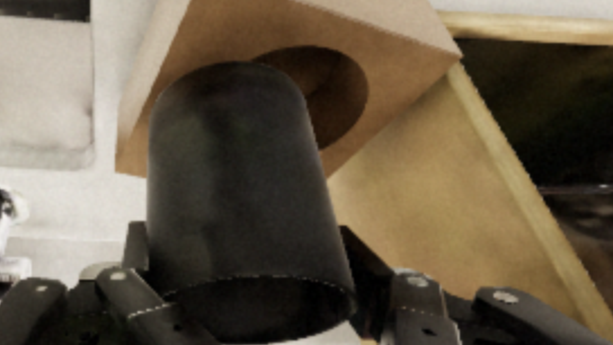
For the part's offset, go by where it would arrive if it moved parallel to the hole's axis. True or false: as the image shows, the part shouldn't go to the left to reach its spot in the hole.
True
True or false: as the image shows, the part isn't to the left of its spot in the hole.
False
